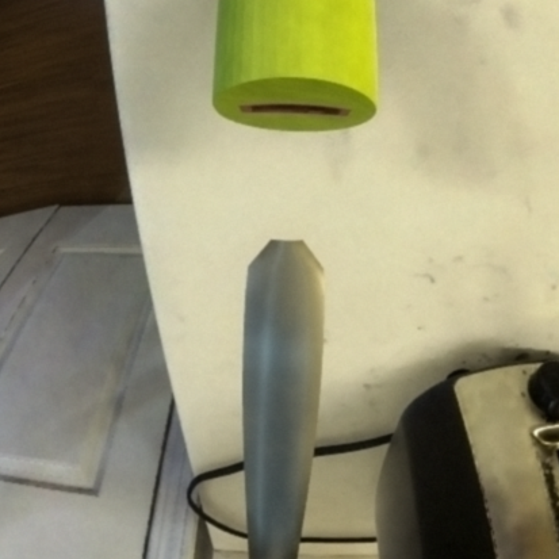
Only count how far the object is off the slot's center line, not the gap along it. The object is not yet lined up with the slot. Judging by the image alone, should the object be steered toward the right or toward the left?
Toward the right
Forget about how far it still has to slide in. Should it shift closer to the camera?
Yes
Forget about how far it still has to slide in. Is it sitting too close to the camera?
No
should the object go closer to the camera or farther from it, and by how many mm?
closer to the camera, 2.4 mm
